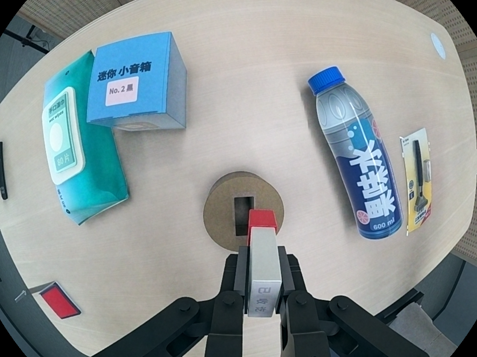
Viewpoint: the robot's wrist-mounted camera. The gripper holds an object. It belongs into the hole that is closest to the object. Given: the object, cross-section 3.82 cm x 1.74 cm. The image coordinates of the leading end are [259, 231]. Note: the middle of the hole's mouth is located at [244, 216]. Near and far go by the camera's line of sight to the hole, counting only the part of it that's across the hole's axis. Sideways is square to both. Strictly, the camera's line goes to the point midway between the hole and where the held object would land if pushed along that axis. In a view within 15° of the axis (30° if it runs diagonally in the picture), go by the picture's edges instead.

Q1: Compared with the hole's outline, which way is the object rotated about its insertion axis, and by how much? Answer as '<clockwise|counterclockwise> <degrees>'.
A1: clockwise 4
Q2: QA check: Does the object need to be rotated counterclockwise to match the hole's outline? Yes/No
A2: Yes
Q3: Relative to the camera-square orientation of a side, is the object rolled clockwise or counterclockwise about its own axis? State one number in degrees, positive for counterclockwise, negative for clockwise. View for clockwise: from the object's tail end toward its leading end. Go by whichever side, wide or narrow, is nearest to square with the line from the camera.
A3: -8
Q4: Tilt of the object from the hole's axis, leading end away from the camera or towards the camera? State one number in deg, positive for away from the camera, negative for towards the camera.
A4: -6
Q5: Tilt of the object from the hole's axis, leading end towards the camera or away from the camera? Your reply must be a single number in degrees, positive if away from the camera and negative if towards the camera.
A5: -6
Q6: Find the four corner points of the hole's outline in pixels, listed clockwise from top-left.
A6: [234, 197], [253, 196], [254, 234], [235, 236]
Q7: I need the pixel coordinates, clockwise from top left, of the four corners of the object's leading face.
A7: [249, 209], [273, 210], [268, 251], [246, 250]
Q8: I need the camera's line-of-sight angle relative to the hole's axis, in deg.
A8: 21°
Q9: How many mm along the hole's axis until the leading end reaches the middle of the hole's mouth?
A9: Can't tell exactly at this size: about 23 to 42 mm. A closer look would settle it.
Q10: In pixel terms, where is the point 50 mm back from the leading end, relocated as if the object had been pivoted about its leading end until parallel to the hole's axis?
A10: [276, 269]
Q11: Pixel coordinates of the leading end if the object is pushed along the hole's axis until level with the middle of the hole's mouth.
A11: [252, 216]
